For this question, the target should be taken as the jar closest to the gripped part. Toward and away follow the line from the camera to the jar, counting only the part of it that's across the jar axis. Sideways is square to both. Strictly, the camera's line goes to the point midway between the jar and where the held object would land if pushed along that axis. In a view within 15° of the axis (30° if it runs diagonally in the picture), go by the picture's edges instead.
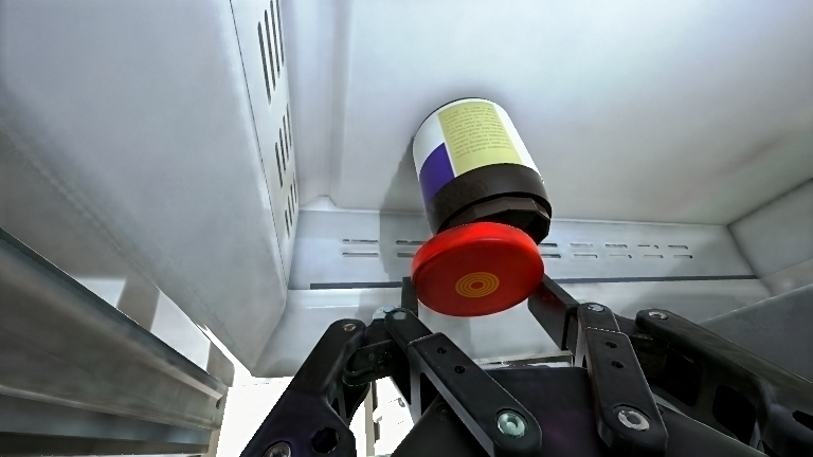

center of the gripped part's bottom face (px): (473, 267)
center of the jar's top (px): (496, 242)
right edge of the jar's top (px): (551, 227)
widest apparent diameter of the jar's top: 110 px
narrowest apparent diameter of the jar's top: 51 px
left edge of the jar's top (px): (445, 256)
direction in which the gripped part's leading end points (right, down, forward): [-0.02, -0.70, 0.72]
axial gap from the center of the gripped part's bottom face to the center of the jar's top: 0.0132 m
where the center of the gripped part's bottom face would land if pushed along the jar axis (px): (467, 245)
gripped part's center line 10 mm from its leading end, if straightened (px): (478, 285)
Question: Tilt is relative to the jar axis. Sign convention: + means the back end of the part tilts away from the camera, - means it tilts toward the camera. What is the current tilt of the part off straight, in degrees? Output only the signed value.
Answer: -12
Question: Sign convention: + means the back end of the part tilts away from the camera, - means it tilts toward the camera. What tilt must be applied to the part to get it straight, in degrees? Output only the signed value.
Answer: +12
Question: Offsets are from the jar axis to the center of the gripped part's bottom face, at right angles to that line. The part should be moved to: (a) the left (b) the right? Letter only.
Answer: b
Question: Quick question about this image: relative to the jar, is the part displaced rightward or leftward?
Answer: It's displaced leftward.
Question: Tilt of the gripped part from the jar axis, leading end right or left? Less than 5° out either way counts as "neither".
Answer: neither
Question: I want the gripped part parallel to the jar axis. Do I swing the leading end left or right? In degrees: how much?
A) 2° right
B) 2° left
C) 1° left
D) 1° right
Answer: B
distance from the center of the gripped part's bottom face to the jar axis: 0.0162 m
